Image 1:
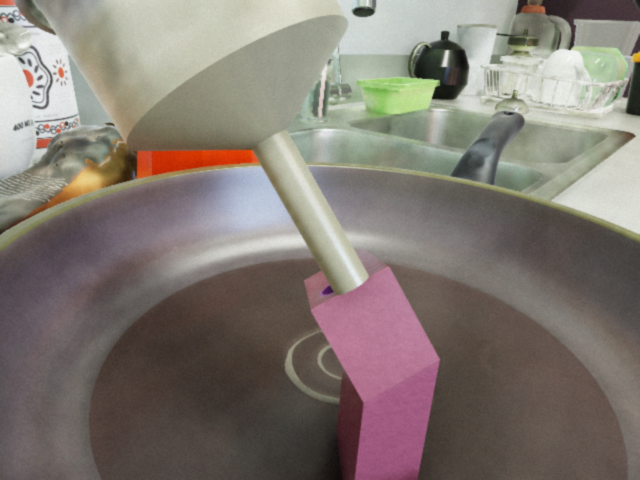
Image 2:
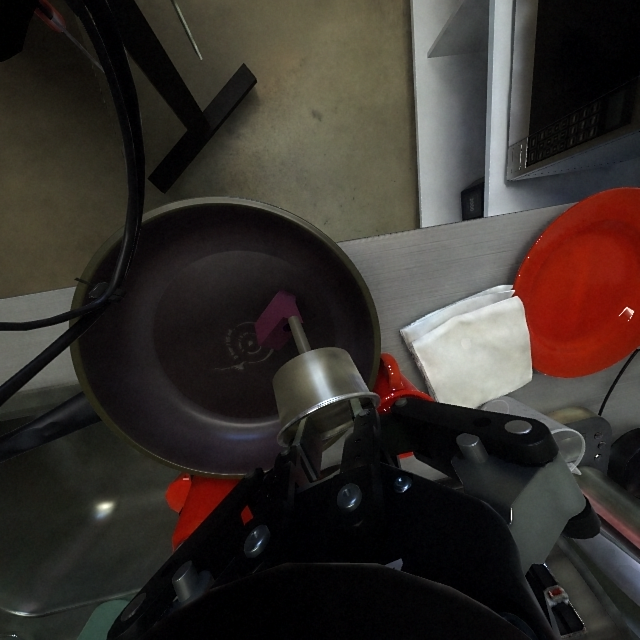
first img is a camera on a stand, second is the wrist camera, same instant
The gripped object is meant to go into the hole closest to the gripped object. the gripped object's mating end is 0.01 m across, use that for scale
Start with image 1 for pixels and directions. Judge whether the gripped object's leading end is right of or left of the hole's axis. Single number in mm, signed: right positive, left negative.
+2.5
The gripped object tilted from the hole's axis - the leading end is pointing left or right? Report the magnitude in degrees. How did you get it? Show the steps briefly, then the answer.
Leading end at (351, 284)
50 mm back along its center line: (254, 113)
If it were straight, that would be at (255, 112)
The difference has a component of 1.7 px left
At about 4.04 px/mm, that's 1.7 / 4.04 = 0.4 mm
Its rear end leans asin(0.4 / 50) = 0° that way
=> 0°
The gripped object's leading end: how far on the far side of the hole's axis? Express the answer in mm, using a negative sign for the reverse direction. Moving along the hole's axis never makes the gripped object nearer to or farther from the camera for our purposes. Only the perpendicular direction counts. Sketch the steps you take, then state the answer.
Image 1: leading end at (351, 284), hole at (340, 283)
Image 2: leading end at (293, 319), hole at (288, 327)
Let g be the gap along the axis, d the offset away from image 1's camera, and s the offset to the right in image 1
s ≈ 2.5 mm
In image 1 it looks -1.8 mm out along the axis: 0.97 g + 0.22 d = -1.8
In image 2 it looks 6.1 mm across the axis (right is positive): -0.74 d - 0.67 s = 6.1
Solving: g = 0.5 mm, d = -10.5 mm
=> -10.5
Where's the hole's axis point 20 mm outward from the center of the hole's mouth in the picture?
(305, 221)
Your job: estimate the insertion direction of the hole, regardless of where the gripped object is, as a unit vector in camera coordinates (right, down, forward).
[0.48, 0.87, 0.13]
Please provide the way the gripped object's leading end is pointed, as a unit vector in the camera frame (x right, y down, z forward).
[0.49, 0.86, 0.12]
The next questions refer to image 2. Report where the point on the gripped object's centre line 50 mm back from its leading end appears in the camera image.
(310, 365)
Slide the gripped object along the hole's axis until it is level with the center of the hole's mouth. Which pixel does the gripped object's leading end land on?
(293, 319)
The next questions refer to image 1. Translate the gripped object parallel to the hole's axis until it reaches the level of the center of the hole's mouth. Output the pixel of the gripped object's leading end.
(353, 286)
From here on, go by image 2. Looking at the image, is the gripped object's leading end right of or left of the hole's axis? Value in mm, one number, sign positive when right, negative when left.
+6.3
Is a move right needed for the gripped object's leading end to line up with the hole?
no
